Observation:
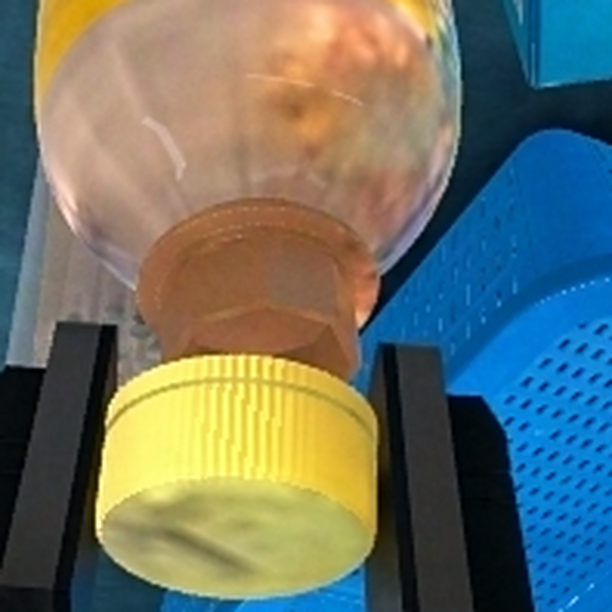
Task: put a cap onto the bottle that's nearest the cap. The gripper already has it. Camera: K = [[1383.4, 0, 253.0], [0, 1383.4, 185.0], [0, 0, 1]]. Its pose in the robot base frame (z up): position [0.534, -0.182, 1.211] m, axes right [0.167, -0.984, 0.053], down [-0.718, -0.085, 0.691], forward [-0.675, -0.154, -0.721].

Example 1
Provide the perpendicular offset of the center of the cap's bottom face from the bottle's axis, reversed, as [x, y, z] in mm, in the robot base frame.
[-8.5, -4.8, 0.0]
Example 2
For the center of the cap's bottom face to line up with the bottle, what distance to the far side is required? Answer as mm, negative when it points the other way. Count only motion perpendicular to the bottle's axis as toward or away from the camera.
9.3
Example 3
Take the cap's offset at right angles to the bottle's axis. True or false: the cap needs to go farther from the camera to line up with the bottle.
True
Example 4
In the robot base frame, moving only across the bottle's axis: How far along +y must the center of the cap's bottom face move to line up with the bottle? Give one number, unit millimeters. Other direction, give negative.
-4.8
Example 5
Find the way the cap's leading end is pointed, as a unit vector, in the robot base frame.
[0.12, -0.07, -0.99]
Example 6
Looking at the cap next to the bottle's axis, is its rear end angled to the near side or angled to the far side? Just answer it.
far side
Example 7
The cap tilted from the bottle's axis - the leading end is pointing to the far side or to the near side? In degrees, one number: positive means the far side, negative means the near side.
-6
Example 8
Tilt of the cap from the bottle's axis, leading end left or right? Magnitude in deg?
right, 5 deg
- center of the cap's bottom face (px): (241, 428)
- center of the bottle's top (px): (262, 366)
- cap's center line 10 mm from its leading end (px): (238, 510)
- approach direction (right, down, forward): [-0.05, -0.69, 0.72]
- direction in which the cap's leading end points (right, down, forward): [0.03, -0.76, 0.64]
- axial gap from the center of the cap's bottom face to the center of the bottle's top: 15.9 mm
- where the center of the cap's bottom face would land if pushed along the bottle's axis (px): (235, 319)
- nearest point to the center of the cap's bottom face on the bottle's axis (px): (270, 474)
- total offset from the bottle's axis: 9.7 mm
